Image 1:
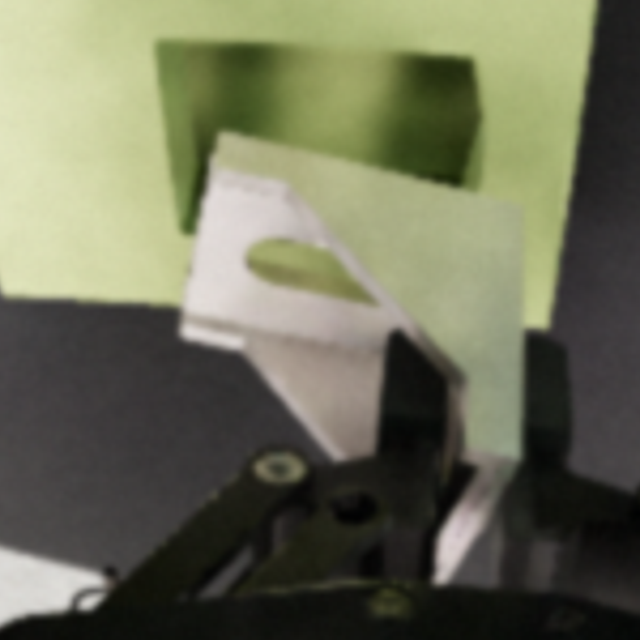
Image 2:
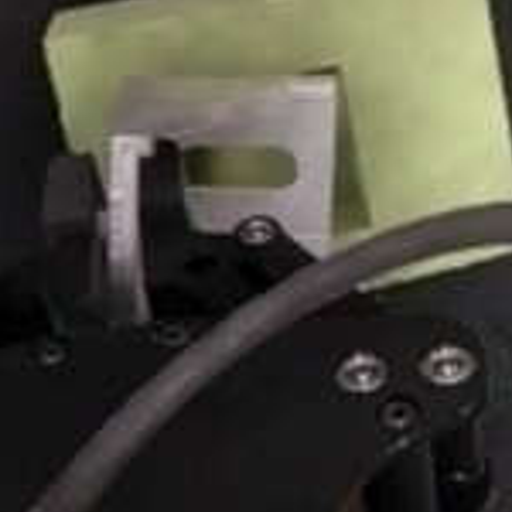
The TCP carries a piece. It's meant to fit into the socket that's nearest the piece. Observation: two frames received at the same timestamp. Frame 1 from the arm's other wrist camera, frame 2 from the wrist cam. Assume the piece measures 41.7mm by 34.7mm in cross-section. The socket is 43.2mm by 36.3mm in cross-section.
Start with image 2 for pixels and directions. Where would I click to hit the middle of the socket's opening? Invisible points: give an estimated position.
(250, 171)
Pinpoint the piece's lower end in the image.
(222, 159)
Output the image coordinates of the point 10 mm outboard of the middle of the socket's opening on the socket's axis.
(254, 189)
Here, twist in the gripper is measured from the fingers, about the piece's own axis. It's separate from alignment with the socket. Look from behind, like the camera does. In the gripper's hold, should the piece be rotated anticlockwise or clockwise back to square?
It should be rotated anticlockwise by 12 degrees.
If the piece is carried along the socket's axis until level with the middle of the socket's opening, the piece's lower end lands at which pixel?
(220, 142)
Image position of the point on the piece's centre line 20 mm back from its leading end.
(228, 195)
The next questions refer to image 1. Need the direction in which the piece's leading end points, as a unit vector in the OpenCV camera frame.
[0.10, -0.80, 0.59]
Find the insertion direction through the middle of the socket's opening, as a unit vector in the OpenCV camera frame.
[0.10, -0.79, 0.61]
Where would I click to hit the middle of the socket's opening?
(323, 151)
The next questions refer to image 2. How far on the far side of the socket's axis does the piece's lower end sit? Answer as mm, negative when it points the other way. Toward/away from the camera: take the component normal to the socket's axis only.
-7
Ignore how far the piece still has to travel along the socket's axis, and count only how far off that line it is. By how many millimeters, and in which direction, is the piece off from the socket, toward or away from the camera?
7 mm toward the camera
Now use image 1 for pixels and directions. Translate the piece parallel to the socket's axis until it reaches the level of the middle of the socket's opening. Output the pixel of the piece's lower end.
(356, 192)
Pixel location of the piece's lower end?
(350, 242)
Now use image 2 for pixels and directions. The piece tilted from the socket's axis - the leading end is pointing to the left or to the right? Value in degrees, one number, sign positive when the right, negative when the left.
0
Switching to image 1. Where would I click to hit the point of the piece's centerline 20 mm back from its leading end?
(335, 360)
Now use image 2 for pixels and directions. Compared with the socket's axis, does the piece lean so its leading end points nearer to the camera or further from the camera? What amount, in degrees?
1° further
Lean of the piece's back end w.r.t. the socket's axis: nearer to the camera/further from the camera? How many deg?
1° nearer
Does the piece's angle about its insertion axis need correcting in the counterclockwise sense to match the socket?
Yes.
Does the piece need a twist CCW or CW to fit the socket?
It needs a 13° twist CCW.
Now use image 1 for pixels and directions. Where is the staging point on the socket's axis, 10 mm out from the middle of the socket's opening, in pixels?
(315, 202)
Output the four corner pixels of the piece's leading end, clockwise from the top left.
(223, 193), (487, 252), (470, 289), (214, 232)
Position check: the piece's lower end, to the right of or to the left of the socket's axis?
right
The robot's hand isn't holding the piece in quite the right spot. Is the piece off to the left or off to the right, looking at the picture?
It's off to the right.
